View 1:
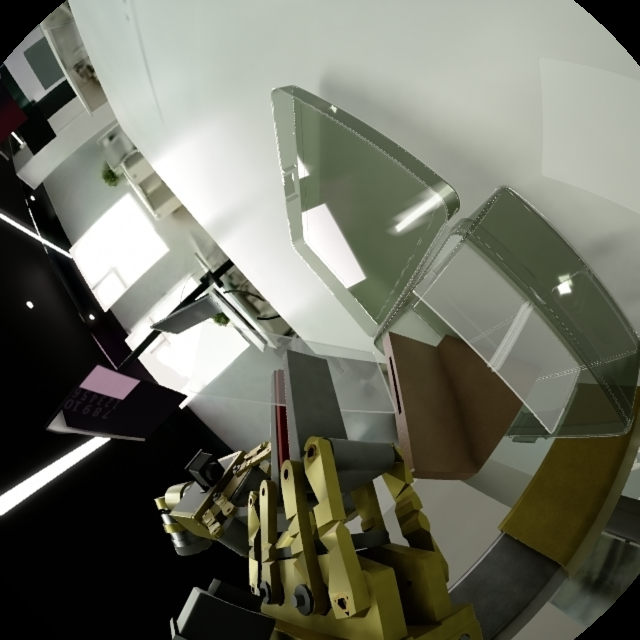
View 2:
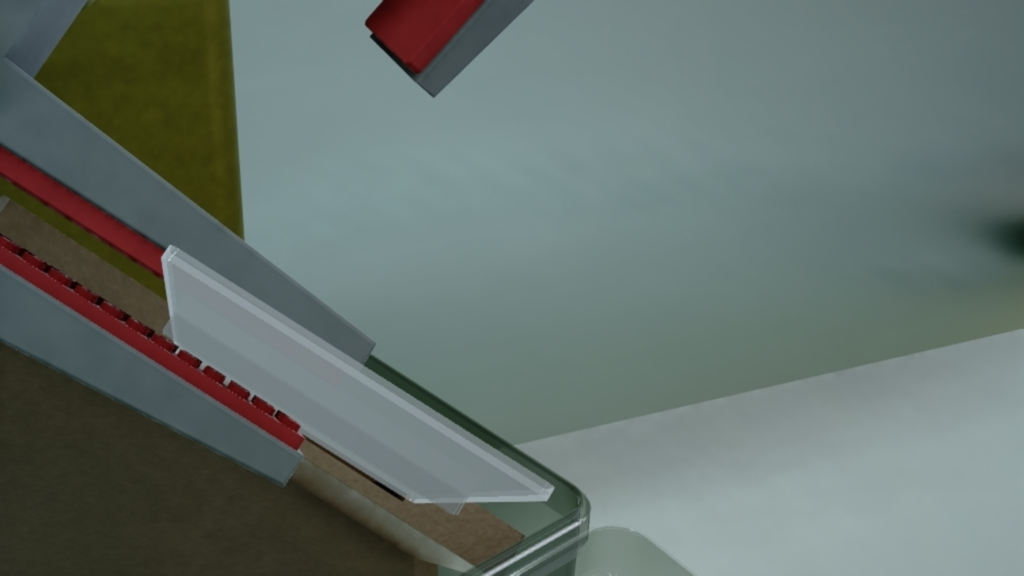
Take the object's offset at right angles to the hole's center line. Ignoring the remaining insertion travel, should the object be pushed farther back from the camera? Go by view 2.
Yes.
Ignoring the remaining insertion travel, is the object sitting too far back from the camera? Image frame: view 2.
No.
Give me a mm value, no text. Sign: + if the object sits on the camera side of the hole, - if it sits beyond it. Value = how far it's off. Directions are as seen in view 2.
2.3
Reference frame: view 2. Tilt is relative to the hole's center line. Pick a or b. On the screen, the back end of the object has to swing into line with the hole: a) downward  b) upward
a
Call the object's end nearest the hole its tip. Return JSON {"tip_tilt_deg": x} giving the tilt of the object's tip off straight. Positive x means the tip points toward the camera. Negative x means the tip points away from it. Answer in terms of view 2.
{"tip_tilt_deg": -13}
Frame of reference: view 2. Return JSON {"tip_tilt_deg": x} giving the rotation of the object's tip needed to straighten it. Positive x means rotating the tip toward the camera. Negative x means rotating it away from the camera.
{"tip_tilt_deg": 13}
